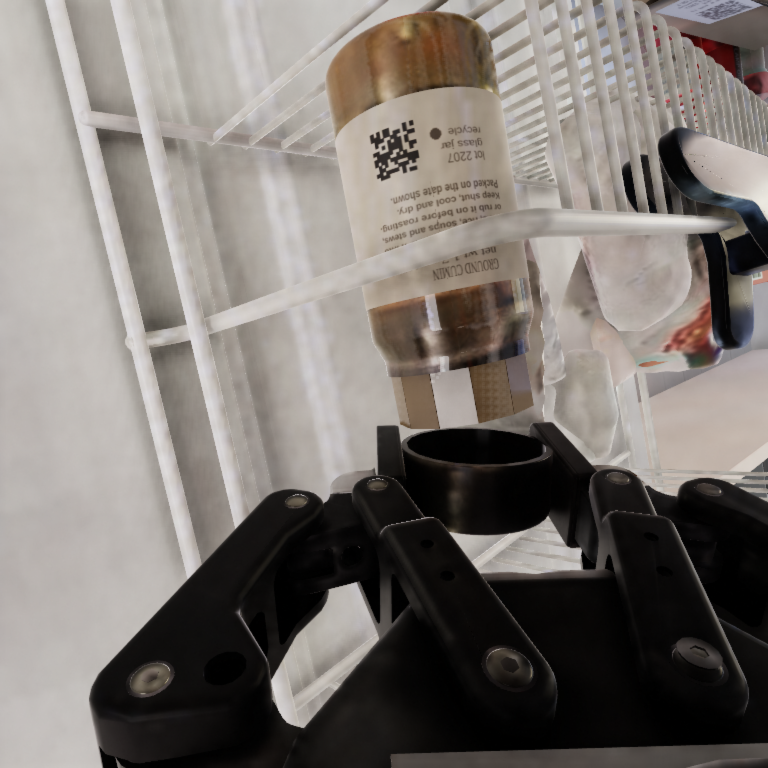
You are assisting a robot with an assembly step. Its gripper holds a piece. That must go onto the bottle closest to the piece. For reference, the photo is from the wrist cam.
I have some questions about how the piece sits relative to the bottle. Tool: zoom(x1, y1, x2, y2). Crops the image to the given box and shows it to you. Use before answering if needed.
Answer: zoom(340, 320, 600, 580)
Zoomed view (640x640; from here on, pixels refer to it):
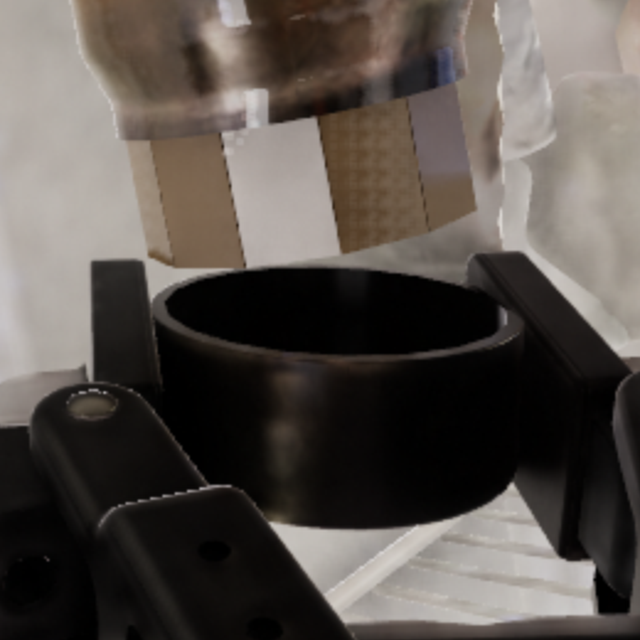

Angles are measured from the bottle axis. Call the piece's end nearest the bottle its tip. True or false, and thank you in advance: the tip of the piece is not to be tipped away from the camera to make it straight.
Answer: False

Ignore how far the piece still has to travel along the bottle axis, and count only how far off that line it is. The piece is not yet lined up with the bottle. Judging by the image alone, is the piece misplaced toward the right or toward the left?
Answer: Toward the right

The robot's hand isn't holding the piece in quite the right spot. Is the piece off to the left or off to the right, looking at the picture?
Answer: It's off to the right.
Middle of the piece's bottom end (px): (332, 305)
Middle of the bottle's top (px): (312, 227)
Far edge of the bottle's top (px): (307, 202)
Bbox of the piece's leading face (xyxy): [149, 263, 523, 361]
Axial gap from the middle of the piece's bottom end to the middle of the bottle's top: 10.2 mm
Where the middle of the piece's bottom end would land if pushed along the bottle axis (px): (317, 222)
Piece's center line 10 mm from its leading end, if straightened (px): (347, 385)
